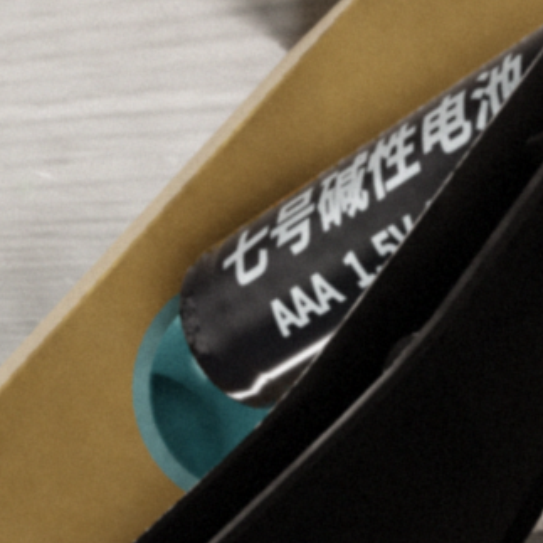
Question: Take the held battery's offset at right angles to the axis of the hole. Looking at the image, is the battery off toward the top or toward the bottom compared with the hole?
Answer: It's off toward the top of the image.
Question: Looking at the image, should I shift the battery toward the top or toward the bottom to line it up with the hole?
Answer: Shift it toward the bottom of the image.
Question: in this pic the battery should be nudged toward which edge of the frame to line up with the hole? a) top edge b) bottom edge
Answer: b
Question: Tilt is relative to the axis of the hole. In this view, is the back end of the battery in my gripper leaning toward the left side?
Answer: No
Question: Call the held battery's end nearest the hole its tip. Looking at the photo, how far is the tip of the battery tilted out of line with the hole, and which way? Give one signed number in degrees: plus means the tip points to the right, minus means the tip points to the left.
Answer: -23°
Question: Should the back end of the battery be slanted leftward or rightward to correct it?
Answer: It should be slanted leftward.
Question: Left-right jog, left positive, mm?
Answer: -2 mm
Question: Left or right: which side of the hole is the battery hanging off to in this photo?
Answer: left
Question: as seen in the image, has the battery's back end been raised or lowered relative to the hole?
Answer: it's been raised.
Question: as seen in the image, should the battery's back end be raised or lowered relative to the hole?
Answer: it should be lowered.
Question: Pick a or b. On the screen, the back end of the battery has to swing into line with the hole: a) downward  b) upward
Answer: a
